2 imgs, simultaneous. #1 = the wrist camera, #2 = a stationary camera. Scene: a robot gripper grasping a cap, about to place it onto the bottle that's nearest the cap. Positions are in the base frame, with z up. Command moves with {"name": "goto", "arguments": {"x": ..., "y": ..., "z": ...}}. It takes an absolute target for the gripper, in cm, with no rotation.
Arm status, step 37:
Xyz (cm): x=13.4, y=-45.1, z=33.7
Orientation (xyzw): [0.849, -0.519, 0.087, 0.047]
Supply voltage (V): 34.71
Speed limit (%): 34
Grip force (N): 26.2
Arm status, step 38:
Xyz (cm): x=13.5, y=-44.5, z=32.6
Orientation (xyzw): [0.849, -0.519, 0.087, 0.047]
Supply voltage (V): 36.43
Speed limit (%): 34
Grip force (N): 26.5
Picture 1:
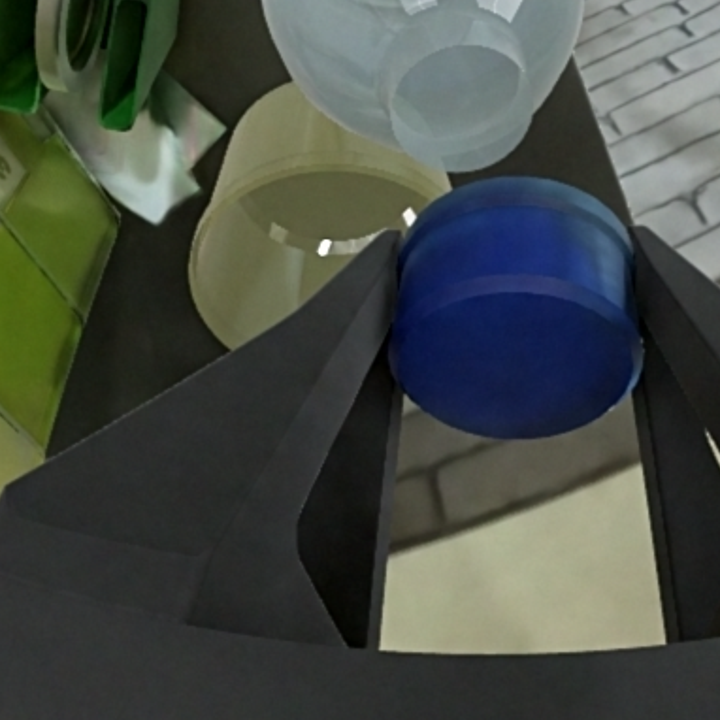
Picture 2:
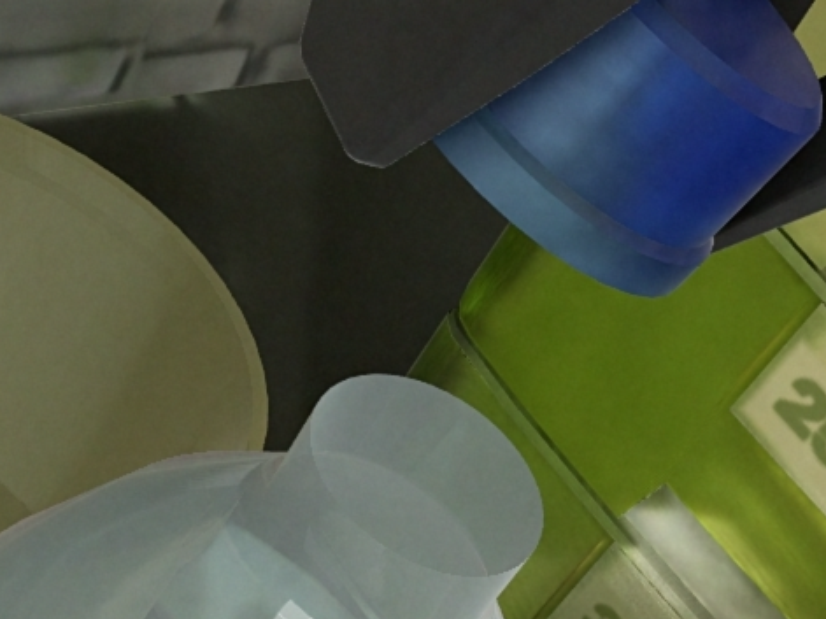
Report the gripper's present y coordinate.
-44.5
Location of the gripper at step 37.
x=13.4, y=-45.1, z=33.7
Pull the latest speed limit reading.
34%
